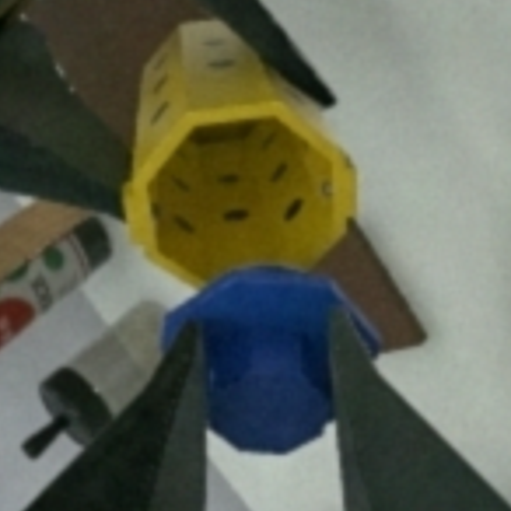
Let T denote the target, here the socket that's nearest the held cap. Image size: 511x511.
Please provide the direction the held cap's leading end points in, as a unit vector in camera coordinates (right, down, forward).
[-0.08, -0.71, 0.70]

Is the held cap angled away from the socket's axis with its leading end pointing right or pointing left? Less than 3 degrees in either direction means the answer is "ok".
Right

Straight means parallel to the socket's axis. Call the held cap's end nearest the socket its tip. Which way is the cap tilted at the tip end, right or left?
Right

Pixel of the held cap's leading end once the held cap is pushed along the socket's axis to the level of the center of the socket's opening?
x=263, y=307

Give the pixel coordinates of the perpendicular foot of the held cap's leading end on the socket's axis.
x=246, y=219

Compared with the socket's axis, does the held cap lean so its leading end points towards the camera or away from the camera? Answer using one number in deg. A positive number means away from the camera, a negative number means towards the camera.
-4

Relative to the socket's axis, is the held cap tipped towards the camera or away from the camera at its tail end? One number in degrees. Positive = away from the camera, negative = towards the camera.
4

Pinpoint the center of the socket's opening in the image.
x=243, y=205

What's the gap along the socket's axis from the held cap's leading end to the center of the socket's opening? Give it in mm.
7.1 mm

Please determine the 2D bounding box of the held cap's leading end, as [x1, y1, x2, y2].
[189, 260, 344, 380]

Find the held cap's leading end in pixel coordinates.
x=267, y=324

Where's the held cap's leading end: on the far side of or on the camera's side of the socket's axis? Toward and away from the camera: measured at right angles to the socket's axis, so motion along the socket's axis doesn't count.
Far side

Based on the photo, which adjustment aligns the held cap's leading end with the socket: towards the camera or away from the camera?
Towards

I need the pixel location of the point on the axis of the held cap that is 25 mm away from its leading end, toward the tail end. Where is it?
x=268, y=402
